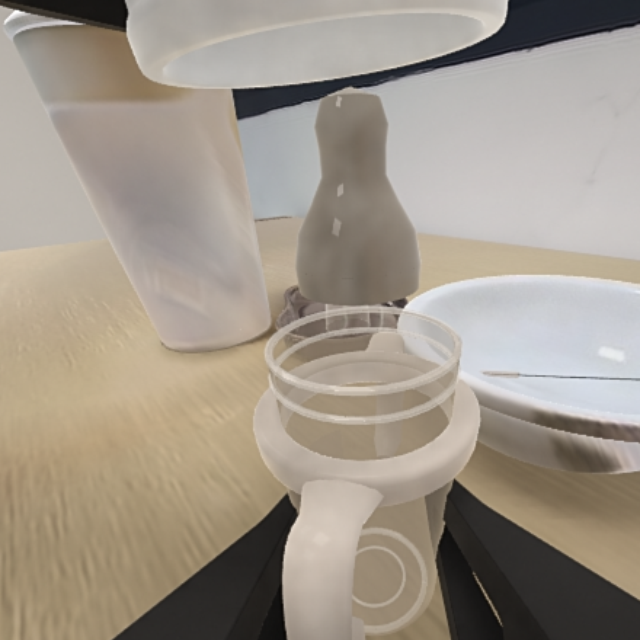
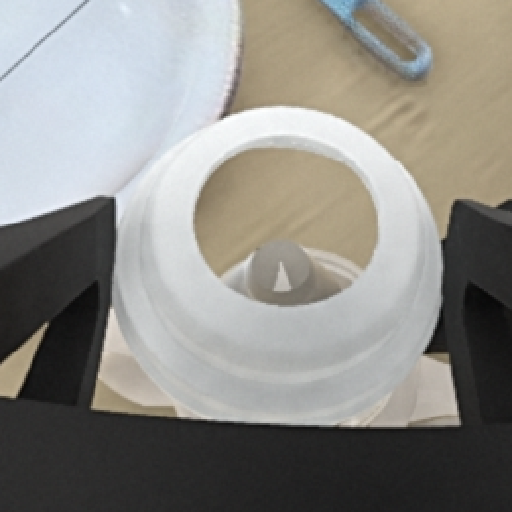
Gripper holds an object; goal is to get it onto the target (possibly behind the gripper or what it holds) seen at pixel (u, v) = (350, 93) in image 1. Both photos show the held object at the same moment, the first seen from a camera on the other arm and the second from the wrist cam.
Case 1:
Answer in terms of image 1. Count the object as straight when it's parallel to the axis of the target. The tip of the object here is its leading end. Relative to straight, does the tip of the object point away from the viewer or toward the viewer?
away
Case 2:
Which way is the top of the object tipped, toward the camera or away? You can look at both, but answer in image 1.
toward
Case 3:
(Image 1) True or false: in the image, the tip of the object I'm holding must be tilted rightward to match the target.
False
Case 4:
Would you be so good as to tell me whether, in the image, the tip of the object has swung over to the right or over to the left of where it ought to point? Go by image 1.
It has swung 5° over to the right.
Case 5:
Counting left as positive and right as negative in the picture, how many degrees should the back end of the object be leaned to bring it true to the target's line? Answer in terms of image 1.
-5°
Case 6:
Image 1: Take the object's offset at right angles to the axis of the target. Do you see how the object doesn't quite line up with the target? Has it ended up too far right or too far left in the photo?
It's ended up too far left.
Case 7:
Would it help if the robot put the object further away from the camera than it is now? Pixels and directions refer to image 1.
No
